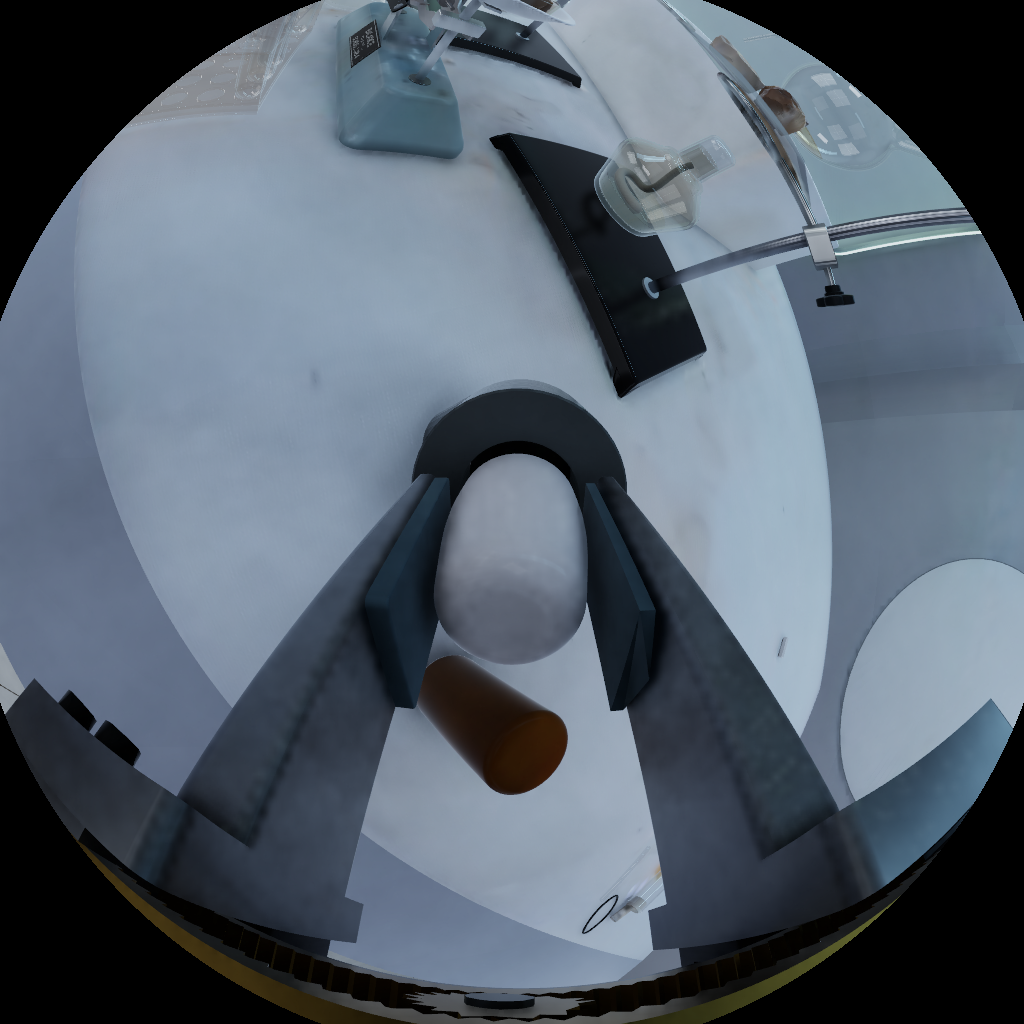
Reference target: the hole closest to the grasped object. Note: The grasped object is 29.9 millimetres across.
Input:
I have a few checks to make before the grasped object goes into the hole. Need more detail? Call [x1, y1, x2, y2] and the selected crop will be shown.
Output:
[390, 370, 710, 690]
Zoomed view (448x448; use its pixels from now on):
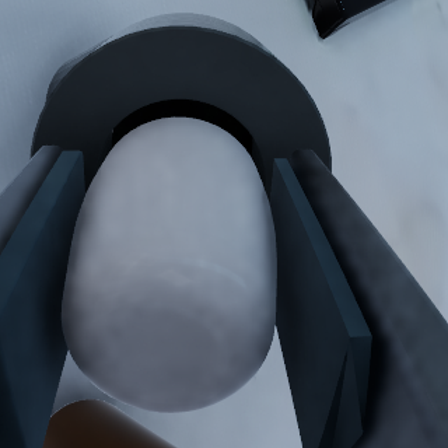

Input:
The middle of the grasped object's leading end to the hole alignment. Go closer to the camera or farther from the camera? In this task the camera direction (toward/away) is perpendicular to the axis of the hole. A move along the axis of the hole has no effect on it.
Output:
Closer

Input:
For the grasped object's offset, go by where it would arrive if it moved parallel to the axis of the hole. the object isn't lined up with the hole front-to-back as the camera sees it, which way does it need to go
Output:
forward, toward the camera

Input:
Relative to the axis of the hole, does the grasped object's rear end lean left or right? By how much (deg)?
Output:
Left, 1°

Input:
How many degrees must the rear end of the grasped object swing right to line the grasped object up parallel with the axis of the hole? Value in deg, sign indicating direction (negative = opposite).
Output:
1

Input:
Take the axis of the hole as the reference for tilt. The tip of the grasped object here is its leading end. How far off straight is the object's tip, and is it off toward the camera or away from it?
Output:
2°, away from the camera

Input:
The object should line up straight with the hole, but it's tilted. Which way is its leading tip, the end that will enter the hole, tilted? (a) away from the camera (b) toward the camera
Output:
a

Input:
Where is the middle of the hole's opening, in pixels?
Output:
(180, 183)

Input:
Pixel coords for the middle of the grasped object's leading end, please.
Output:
(178, 196)

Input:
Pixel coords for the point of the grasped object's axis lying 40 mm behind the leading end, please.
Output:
(167, 330)

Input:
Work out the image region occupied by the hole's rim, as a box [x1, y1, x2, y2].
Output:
[95, 99, 265, 257]

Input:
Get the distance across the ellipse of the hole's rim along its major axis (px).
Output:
170 px

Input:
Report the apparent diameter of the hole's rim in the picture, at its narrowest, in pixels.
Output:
158 px

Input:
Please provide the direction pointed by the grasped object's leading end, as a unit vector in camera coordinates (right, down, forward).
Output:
[0.05, -0.37, 0.93]

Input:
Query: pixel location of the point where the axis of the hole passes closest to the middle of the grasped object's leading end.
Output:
(179, 185)

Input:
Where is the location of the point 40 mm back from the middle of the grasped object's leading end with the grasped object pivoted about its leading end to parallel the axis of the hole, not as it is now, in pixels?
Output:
(170, 339)

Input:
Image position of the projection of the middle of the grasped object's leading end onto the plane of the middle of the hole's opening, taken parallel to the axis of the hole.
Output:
(179, 194)
